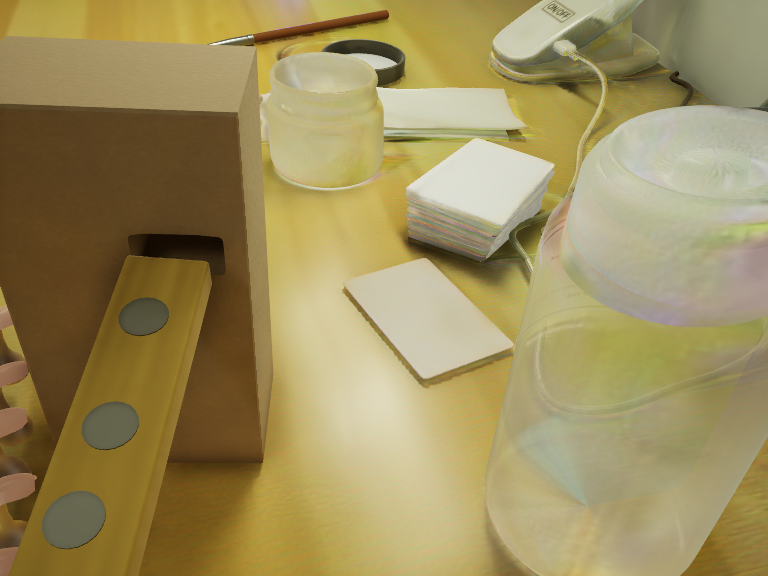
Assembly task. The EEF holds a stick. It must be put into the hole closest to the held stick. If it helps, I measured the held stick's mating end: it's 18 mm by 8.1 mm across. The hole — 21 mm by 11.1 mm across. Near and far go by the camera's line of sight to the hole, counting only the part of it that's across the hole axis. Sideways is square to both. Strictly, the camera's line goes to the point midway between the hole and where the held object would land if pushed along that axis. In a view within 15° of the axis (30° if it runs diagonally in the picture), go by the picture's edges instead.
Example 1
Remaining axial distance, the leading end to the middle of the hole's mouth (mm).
5.9 mm
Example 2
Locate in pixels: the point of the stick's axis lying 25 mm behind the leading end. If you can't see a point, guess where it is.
[141, 361]
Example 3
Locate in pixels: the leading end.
[170, 268]
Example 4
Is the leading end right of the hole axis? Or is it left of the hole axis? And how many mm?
0.6 mm left
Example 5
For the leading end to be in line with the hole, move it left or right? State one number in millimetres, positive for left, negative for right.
-0.6
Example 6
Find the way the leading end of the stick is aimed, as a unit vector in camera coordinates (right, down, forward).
[0.03, -0.75, 0.66]
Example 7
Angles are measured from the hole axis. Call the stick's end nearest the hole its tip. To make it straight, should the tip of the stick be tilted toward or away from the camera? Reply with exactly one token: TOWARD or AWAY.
AWAY
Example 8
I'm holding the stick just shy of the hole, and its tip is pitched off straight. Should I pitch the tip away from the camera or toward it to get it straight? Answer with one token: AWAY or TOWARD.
AWAY
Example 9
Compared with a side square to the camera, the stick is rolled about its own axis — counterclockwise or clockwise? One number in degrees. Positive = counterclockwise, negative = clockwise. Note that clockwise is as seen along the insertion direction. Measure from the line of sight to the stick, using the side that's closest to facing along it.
19
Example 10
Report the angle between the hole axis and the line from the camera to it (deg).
38
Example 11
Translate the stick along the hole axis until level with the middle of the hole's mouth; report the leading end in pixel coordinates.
[175, 253]
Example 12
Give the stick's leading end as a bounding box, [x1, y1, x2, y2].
[125, 253, 213, 283]
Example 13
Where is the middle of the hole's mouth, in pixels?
[177, 254]
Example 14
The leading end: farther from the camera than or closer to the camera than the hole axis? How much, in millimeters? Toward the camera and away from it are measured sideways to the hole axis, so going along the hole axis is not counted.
0.3 mm closer
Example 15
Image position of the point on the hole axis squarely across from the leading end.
[172, 270]
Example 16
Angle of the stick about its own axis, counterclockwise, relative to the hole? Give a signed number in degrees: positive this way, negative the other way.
-1
